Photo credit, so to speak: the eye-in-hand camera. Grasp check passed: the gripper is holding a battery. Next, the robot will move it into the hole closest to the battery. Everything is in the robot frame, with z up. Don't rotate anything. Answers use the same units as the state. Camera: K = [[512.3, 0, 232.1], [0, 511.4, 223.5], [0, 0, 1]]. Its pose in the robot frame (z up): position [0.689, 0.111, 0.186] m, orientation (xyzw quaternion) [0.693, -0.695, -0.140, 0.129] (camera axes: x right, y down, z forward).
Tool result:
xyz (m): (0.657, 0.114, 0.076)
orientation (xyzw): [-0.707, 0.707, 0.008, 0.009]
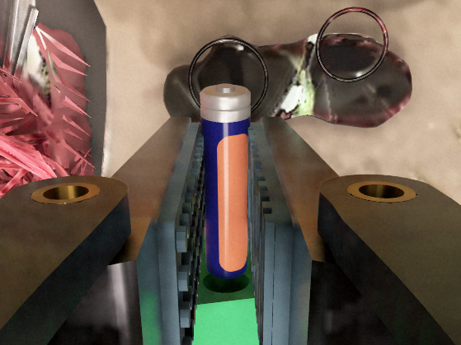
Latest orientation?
[-0.707, 0.707, 0.008, 0.009]

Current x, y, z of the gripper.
(0.657, 0.114, 0.076)
